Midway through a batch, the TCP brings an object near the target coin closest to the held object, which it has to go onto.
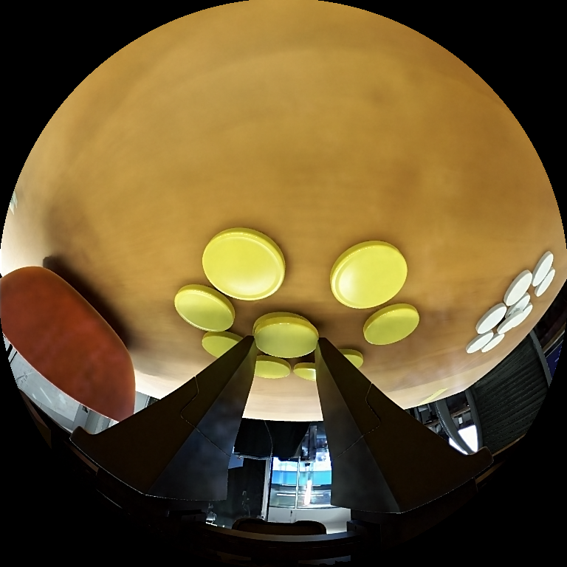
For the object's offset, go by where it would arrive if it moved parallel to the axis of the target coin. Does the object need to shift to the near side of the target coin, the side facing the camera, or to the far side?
far
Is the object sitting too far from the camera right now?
No
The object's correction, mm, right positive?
-1.6 mm
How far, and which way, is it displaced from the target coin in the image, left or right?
1.6 mm right
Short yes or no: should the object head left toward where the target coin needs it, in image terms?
Yes
